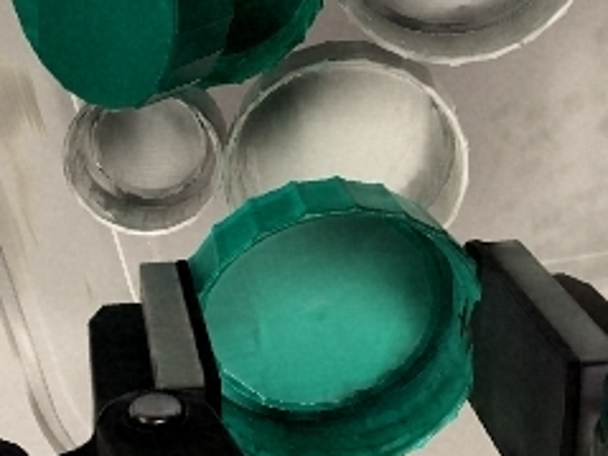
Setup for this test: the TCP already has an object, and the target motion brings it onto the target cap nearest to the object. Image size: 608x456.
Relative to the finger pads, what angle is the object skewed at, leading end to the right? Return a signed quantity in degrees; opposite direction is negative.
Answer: 0

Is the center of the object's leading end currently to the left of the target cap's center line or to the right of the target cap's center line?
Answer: left

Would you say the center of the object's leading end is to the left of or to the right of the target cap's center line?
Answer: left

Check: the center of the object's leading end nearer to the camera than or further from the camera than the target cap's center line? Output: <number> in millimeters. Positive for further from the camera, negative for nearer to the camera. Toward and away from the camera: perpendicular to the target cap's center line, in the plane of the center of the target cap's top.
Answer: 2.0

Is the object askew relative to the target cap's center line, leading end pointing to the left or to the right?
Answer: left

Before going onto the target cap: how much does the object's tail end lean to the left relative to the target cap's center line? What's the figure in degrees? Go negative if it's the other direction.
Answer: -12

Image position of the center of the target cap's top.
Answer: (343, 174)

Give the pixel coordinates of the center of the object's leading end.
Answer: (317, 305)

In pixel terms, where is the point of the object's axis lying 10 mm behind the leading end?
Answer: (331, 343)

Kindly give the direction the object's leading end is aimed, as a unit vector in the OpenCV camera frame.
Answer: [-0.02, -0.45, 0.89]

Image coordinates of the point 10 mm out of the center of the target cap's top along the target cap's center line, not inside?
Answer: (343, 200)

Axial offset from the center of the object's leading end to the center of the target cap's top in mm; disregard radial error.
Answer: 39.7 mm

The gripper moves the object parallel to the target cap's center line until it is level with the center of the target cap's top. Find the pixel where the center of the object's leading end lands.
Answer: (320, 185)

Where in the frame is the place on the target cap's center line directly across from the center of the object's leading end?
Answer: (344, 293)

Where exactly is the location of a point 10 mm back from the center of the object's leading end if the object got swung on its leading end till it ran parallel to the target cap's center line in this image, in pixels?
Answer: (315, 343)
